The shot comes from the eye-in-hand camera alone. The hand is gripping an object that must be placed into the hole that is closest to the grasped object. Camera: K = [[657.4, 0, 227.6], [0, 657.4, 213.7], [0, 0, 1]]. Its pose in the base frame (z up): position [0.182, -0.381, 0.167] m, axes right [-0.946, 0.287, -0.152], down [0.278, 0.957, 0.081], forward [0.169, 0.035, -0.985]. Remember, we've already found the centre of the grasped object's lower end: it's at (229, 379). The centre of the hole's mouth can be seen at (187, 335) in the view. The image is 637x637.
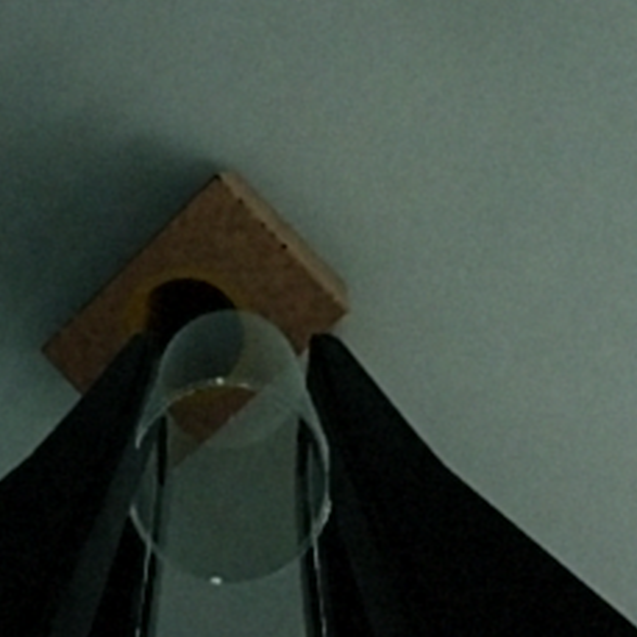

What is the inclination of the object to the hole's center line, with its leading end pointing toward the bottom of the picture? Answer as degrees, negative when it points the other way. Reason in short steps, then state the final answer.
Leading end at (229, 379)
30 mm back along its center line: (228, 446)
If it were straight, that would be at (193, 457)
The difference has a component of 12.4 px toward the top of the picture
At about 7.73 px/mm, that's 12.4 / 7.73 = 1.6 mm
Its rear end leans asin(1.6 / 30) = 3° that way, so its leading end points toward the bottom of the picture
=> 3

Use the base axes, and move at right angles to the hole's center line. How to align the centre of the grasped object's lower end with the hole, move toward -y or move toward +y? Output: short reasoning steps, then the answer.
Move to the right ≈ -13.2 mm, along [-0.96, 0.29, 0.00]
Move toward the bottom of the picture ≈ 0.2 mm, along [0.29, 0.96, 0.00]
y: -13.2 × 0.29 + 0.2 × 0.96 = -3.6 mm
=> -y

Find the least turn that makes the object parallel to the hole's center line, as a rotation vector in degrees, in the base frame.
[0, 9, 0]

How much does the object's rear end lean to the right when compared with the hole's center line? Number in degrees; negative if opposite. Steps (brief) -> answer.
Leading end at (229, 379)
30 mm back along its center line: (228, 446)
If it were straight, that would be at (193, 457)
The difference has a component of 35.2 px to the right
At about 7.88 px/mm, that's 35.2 / 7.88 = 4.5 mm
Its rear end leans asin(4.5 / 30) = 9° that way, so its leading end points to the left
=> 9

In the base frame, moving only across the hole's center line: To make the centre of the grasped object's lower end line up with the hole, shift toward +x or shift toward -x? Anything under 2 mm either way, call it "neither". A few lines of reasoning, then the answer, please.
Move to the right ≈ -13.2 mm, along [-0.96, 0.29, 0.00]
Move toward the bottom of the picture ≈ 0.2 mm, along [0.29, 0.96, 0.00]
x: -13.2 × -0.96 + 0.2 × 0.29 = 12.7 mm
=> +x

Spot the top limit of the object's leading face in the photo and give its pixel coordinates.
(229, 309)

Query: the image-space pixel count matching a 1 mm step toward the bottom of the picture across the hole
4.6

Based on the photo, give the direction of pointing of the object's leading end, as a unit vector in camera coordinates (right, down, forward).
[0.00, -0.03, 1.00]

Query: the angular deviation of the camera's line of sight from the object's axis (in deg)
16

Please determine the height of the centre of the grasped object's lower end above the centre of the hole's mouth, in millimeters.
26.8

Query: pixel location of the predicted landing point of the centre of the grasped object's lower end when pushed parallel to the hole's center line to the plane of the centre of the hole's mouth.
(248, 337)

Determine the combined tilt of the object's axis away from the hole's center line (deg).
9
